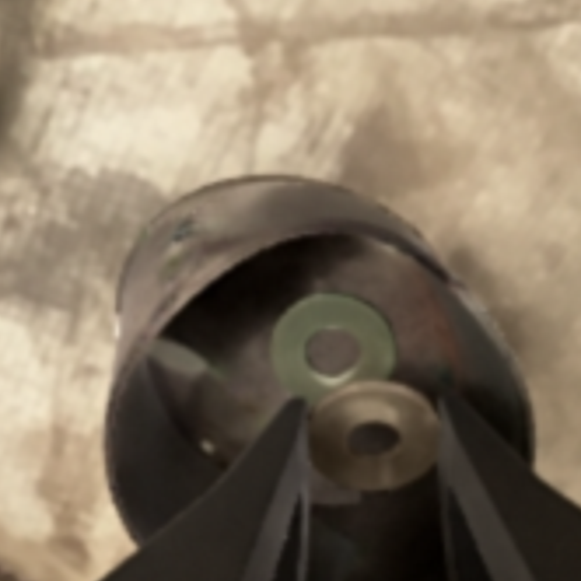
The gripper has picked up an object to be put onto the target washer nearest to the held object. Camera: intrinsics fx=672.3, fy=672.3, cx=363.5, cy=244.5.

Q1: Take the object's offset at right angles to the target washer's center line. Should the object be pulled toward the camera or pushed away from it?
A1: pulled
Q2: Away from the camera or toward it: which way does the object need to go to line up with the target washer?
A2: toward
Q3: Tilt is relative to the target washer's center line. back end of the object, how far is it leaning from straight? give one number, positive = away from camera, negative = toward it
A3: +12°
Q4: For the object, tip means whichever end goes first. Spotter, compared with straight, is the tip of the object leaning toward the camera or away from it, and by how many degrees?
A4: Toward the camera, 12°
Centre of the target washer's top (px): (333, 353)
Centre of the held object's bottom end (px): (373, 433)
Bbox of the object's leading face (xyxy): [304, 380, 442, 481]
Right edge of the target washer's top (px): (398, 355)
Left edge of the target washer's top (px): (269, 352)
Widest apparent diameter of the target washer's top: 128 px
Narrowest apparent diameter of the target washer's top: 116 px
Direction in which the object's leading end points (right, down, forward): [-0.02, -0.49, 0.87]
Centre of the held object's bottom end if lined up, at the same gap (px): (327, 423)
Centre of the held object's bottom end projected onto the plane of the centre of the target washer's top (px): (371, 362)
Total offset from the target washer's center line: 8 mm
